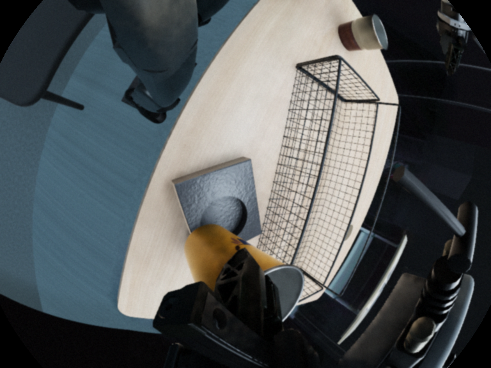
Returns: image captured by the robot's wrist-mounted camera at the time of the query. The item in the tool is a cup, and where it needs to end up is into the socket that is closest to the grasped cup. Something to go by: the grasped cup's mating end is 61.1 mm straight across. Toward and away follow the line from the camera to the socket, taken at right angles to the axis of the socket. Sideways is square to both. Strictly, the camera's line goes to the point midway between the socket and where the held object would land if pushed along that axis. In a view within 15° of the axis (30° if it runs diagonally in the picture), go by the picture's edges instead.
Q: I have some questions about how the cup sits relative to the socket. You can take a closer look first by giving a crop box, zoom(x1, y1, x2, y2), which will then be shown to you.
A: zoom(120, 170, 250, 300)
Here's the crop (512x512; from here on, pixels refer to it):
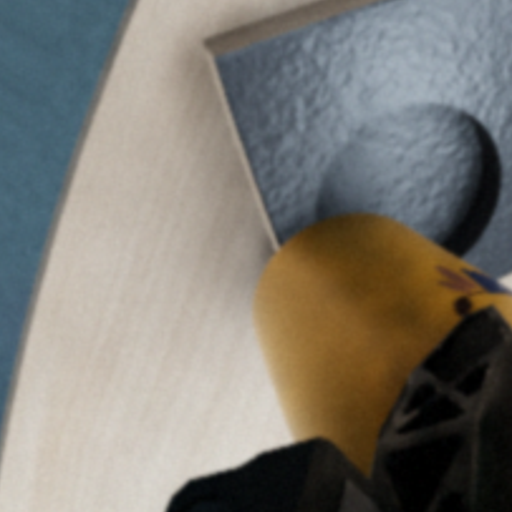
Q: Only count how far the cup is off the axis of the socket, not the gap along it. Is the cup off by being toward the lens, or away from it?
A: Away from the lens, 10.6 mm.
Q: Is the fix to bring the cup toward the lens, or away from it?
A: Toward the lens, 10.6 mm.
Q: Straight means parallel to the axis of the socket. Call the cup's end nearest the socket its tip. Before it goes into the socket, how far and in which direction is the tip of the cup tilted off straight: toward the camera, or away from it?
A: 3° away from the camera
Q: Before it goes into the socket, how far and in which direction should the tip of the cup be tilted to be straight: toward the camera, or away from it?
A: 3° toward the camera
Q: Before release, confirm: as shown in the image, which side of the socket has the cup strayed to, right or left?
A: Left
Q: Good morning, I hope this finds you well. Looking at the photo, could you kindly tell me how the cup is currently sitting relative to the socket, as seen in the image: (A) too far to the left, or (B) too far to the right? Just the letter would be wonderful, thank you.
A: A
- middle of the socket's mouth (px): (413, 199)
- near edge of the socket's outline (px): (361, 126)
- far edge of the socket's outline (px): (458, 260)
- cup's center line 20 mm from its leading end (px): (370, 331)
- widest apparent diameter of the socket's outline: 203 px
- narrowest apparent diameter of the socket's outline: 164 px
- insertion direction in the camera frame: [-0.51, -0.27, 0.82]
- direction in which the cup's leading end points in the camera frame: [-0.53, -0.20, 0.82]
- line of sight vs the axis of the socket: 37 degrees
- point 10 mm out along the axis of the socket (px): (428, 214)
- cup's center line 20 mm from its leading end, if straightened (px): (369, 336)
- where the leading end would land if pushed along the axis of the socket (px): (339, 292)
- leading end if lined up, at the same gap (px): (418, 204)
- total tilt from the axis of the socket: 4 degrees
